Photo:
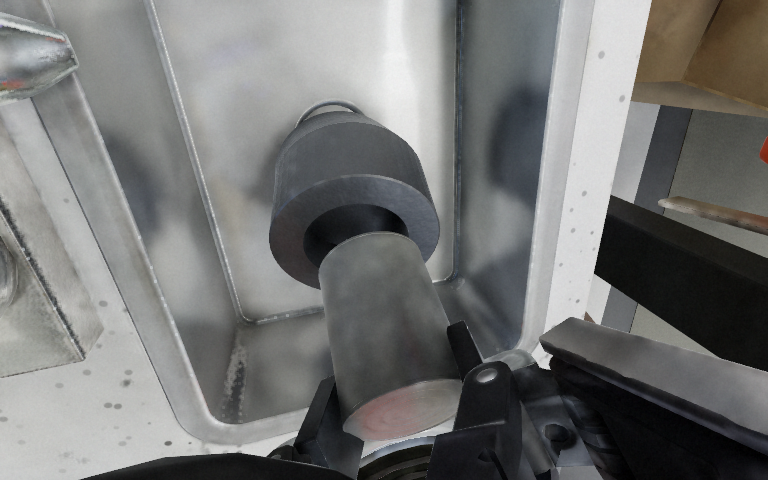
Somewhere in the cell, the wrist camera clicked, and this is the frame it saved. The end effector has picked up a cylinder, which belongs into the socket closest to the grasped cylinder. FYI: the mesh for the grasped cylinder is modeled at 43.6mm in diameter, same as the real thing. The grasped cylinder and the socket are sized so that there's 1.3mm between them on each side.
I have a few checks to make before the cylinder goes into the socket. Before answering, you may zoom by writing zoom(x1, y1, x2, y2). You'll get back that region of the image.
zoom(210, 70, 580, 440)
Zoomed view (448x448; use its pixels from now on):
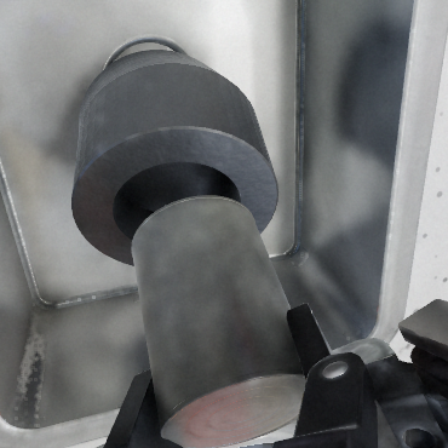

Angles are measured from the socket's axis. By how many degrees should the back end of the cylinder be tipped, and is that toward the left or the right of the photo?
6.6°, toward the left.

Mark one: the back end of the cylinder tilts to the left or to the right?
right

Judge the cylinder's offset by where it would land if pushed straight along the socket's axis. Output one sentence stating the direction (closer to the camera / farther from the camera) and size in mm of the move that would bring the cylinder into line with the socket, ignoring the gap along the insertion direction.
Move it 1.8 mm closer to the camera.

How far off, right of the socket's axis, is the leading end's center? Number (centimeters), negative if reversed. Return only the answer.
+0.47

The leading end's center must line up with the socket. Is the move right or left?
left

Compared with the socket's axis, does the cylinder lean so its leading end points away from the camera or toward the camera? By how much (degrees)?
away, 0.4°

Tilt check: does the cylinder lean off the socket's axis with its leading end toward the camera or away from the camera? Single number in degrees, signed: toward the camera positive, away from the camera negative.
-0.4
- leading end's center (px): (194, 240)
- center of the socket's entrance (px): (177, 210)
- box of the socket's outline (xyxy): [112, 162, 240, 250]
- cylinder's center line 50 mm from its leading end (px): (233, 378)
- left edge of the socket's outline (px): (113, 217)
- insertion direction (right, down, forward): [-0.12, -0.72, 0.68]
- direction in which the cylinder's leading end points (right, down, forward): [-0.24, -0.70, 0.68]
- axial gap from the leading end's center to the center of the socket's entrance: 1.33 cm
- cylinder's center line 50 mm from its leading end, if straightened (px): (212, 382)
